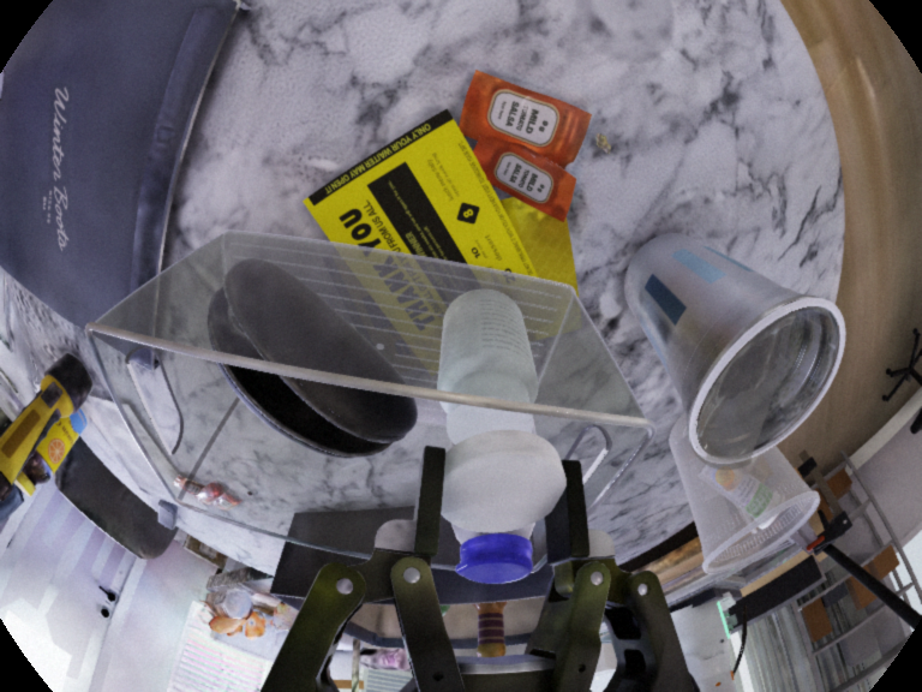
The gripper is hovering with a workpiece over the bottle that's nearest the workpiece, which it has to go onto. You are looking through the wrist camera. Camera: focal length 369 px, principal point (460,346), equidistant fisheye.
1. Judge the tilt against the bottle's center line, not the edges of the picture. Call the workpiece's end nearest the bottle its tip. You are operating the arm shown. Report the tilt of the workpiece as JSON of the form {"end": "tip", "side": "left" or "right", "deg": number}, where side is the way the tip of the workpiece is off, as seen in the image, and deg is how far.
{"end": "tip", "side": "left", "deg": 3}

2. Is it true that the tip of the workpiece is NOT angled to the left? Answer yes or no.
no

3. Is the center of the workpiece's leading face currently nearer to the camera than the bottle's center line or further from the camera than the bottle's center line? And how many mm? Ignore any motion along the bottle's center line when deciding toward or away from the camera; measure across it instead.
Nearer, 13.6 mm

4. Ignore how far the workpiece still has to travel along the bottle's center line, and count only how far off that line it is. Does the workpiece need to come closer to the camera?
No.

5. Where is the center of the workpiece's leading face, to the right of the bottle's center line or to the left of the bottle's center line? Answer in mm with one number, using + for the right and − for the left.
2.0

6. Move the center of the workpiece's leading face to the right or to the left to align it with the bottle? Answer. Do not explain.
Left

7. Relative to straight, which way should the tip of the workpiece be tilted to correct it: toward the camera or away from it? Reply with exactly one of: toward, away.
toward
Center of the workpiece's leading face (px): (498,475)
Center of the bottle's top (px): (490,428)
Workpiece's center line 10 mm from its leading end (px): (501,496)
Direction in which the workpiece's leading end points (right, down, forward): [-0.04, -0.48, 0.88]
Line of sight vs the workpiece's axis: 50°
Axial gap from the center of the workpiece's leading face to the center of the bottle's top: 37.1 mm
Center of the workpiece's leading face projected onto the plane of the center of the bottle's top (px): (492,407)
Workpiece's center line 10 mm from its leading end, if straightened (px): (500,498)
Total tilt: 6°
